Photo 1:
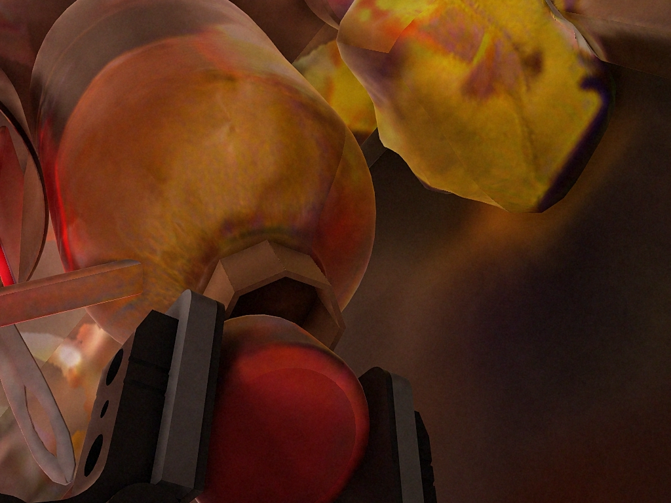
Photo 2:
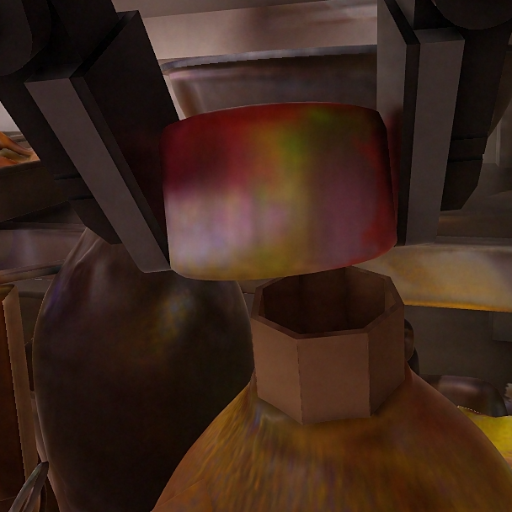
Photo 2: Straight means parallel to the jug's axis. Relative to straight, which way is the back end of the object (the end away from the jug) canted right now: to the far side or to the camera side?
Far side
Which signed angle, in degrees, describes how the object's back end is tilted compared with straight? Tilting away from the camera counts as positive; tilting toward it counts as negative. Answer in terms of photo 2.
+12.9°
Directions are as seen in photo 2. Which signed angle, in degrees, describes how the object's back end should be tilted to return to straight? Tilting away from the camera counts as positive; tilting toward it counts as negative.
-12.9°
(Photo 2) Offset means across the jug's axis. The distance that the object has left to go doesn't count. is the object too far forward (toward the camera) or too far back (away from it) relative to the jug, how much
too far forward, 10.3 mm
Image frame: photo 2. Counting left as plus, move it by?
-6.3 mm
